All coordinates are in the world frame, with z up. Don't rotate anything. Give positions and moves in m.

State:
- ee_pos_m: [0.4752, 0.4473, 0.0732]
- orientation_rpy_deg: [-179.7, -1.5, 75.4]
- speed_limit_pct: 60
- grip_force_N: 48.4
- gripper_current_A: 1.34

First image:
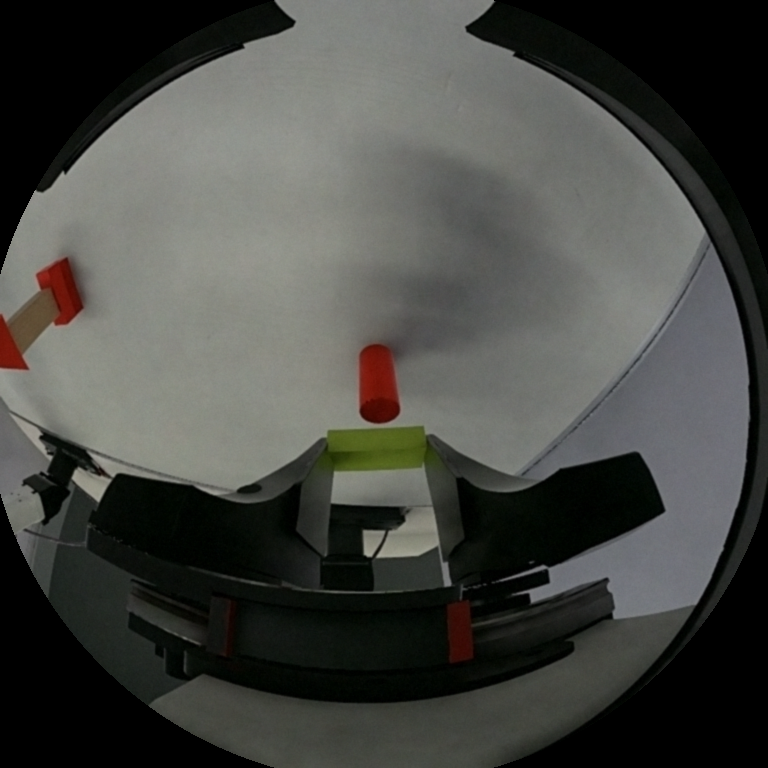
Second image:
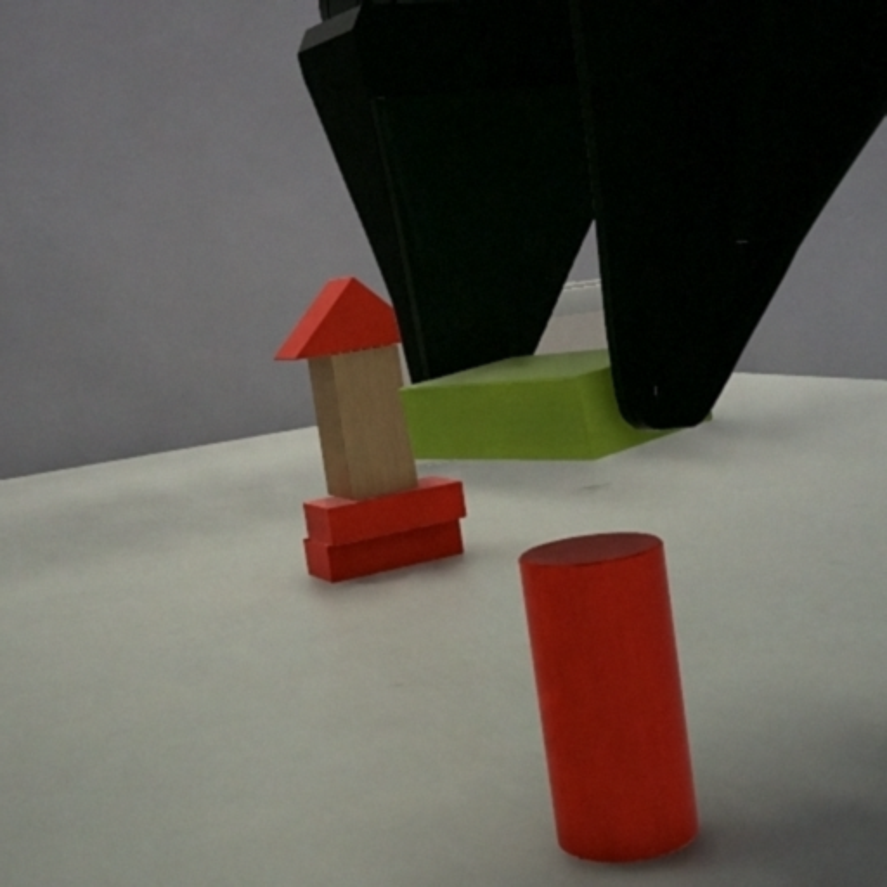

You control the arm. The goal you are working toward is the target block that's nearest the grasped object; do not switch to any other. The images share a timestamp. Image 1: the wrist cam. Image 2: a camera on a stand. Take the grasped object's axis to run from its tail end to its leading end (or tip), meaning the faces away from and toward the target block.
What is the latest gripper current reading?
1.34 A
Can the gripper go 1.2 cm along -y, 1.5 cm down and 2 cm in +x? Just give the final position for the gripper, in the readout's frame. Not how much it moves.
[0.4952, 0.4353, 0.0582]
